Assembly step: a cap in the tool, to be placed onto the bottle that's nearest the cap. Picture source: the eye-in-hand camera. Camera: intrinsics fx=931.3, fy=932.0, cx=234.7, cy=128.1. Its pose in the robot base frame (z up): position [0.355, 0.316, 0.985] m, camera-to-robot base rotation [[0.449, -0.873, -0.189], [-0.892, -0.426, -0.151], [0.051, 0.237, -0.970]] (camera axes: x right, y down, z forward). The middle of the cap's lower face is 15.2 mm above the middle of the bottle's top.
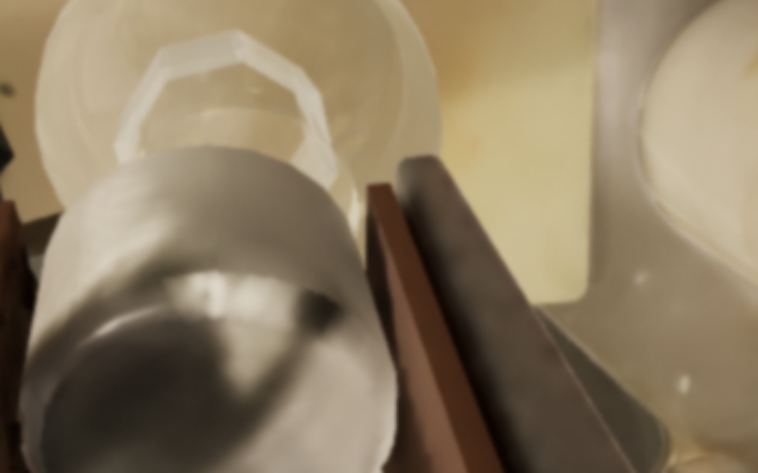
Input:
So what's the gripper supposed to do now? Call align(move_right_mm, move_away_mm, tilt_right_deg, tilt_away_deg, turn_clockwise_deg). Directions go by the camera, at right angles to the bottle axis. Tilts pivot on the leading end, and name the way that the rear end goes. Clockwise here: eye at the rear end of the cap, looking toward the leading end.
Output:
align(3.5, -7.4, 0, -15, 0)
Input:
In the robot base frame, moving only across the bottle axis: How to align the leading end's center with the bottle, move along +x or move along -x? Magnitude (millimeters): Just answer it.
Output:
+x, 8.2 mm
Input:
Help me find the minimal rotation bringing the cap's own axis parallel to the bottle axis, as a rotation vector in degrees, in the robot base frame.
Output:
[-8, 13, 0]
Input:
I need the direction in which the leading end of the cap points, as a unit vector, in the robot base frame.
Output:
[0.22, 0.13, -0.97]
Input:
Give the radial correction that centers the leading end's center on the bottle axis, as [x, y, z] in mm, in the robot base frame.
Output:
[8.2, 0.9, 0.0]
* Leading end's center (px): (203, 281)
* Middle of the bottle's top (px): (226, 159)
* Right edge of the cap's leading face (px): (359, 266)
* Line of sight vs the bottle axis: 16°
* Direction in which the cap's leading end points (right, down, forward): [-0.07, -0.48, 0.87]
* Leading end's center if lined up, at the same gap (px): (233, 204)
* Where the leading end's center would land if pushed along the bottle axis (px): (200, 227)
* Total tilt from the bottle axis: 15°
